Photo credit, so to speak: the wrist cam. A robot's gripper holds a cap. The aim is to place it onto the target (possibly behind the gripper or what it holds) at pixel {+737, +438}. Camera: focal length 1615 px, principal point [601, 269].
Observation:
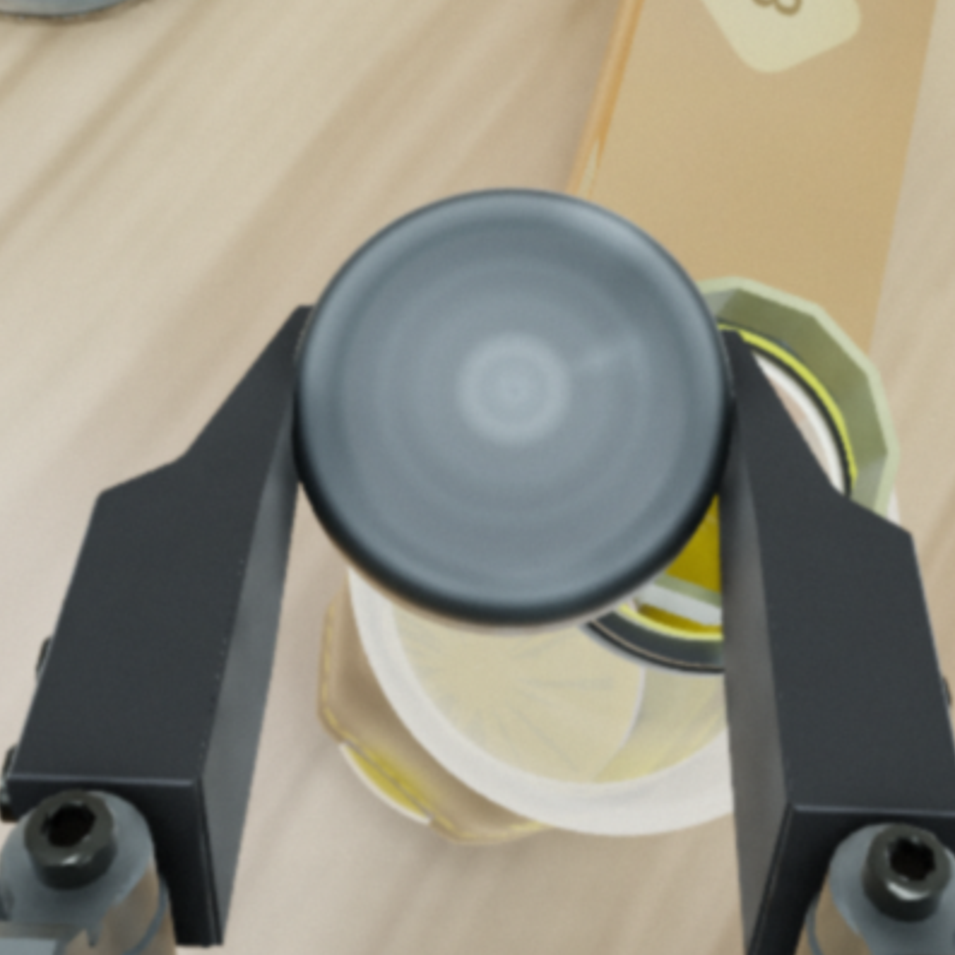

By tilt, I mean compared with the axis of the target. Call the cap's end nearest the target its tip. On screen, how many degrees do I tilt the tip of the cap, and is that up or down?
3°, down
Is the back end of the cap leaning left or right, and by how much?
Left, 8°
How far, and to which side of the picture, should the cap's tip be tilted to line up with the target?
8° to the left
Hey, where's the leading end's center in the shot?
[511, 419]
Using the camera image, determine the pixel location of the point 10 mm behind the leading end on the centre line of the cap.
[513, 397]
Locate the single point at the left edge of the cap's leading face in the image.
[296, 414]
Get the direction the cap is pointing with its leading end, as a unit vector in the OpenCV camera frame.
[-0.06, 0.29, 0.96]
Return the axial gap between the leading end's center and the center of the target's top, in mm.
6
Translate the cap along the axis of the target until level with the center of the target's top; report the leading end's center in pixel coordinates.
[503, 434]
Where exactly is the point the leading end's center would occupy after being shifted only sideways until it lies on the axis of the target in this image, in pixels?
[753, 423]
